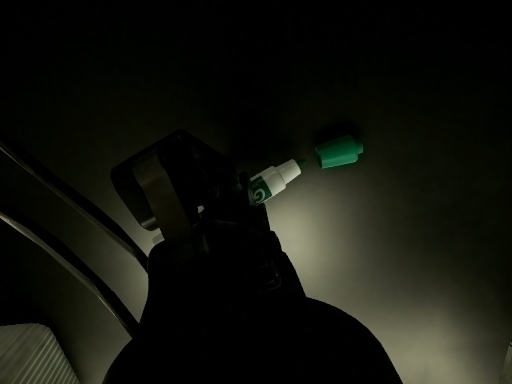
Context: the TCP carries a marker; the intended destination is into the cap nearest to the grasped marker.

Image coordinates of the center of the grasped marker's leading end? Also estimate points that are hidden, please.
(305, 160)
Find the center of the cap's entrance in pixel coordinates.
(318, 157)
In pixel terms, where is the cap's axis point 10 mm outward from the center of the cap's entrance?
(304, 161)
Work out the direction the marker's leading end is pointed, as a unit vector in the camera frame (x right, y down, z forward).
[0.85, -0.52, 0.07]
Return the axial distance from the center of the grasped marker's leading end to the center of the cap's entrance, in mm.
9.2 mm
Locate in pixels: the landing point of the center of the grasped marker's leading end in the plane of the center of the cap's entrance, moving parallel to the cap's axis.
(318, 157)
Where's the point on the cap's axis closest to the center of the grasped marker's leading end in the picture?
(305, 161)
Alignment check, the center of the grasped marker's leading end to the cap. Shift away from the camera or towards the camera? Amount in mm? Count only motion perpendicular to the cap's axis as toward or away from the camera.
Unclear from this view: probably between 3.0 mm towards and 15.0 mm away. A closer look or another angle would help.
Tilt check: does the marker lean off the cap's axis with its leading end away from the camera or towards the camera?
Away
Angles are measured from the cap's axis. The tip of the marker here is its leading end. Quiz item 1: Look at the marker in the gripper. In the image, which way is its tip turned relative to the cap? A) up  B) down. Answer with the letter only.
A
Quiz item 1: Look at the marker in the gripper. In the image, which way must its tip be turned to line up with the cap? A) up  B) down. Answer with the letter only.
B
